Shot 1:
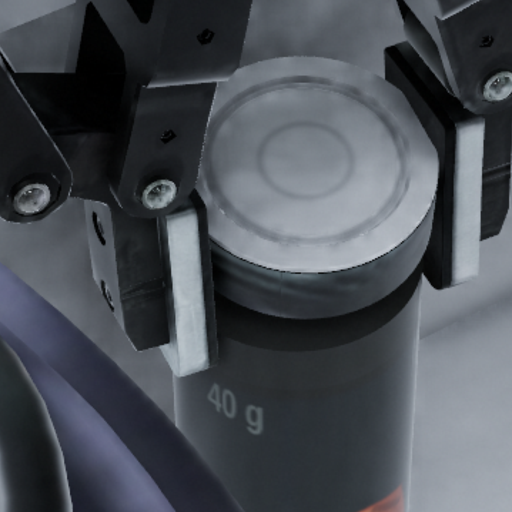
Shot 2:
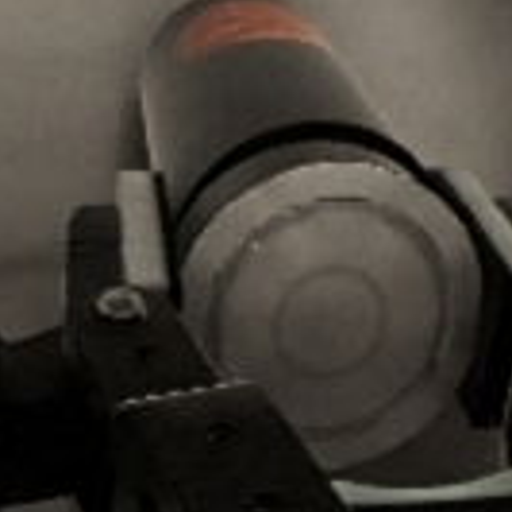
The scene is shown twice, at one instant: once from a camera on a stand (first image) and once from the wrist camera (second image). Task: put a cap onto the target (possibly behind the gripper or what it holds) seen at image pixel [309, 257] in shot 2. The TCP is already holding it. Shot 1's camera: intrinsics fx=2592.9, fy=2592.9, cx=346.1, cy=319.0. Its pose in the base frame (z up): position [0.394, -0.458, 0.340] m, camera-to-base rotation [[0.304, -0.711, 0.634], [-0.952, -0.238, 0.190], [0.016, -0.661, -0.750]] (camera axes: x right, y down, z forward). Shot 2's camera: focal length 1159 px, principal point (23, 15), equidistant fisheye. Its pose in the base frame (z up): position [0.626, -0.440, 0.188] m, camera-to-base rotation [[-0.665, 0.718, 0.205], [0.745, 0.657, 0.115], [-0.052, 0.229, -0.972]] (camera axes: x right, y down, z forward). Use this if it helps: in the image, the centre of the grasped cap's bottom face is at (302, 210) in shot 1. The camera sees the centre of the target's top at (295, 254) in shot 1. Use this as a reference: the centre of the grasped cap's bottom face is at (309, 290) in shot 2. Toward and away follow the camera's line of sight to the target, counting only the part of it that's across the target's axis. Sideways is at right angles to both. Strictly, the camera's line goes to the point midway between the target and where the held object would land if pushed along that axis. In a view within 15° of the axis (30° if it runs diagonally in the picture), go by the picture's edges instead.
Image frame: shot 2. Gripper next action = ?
Swing the cap's rear end 4 deg left and 7 deg away from the camera, pivoting on its leading end. Shift the cap 1.7 mm right. Then push it straight on.
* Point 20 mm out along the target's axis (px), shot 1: (295, 163)
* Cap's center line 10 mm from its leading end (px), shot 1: (304, 171)
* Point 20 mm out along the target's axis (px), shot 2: (337, 326)
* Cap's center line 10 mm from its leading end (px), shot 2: (326, 316)
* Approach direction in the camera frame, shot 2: [0.05, -0.23, 0.97]
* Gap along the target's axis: 8.6 mm
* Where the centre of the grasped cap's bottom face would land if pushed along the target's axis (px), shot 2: (299, 262)
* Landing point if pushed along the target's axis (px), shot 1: (302, 248)
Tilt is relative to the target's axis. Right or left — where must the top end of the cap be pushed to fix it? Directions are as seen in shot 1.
It must be pushed to the left.
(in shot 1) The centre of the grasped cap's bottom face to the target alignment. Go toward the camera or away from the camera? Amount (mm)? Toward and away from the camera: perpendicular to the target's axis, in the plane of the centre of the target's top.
Toward, 1.3 mm
